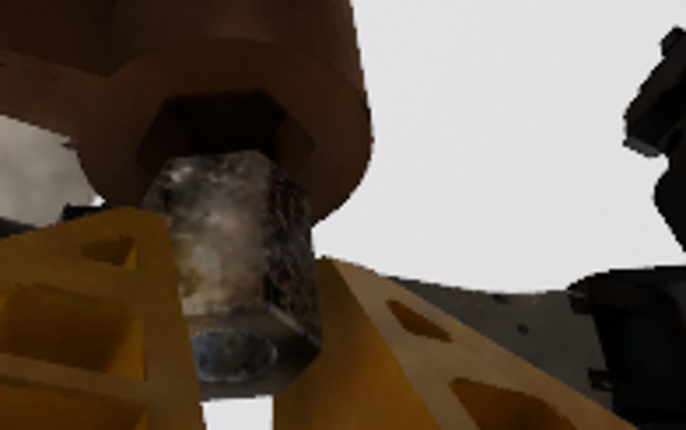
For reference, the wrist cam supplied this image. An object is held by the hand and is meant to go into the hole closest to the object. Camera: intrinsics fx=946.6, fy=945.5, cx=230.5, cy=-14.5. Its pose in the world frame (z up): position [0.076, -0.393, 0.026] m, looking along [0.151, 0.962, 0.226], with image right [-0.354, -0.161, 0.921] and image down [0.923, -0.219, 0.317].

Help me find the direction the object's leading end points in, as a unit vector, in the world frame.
[-0.47, 0.88, -0.04]
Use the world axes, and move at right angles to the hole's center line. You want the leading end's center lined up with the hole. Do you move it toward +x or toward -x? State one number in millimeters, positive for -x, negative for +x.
5
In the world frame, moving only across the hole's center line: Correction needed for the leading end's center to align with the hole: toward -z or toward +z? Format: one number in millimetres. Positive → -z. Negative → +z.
2
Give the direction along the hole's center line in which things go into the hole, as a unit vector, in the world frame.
[-0.42, 0.91, 0.00]
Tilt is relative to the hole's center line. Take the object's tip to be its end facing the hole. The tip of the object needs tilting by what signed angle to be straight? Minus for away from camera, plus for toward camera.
-4.2°
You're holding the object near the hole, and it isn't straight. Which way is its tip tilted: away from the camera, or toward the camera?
toward
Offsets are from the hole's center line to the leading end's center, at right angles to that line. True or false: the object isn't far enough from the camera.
False
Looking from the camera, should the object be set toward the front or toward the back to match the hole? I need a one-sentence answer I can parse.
It should be set toward the front.
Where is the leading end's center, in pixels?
[223, 203]
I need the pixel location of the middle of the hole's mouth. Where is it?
[224, 152]
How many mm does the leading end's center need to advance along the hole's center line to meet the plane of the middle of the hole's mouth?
3 mm
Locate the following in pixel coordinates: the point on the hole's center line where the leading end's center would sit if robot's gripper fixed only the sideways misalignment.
[224, 168]
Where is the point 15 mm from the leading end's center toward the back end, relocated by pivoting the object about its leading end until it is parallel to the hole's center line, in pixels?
[222, 317]
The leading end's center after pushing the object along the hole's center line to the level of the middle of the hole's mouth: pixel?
[223, 186]
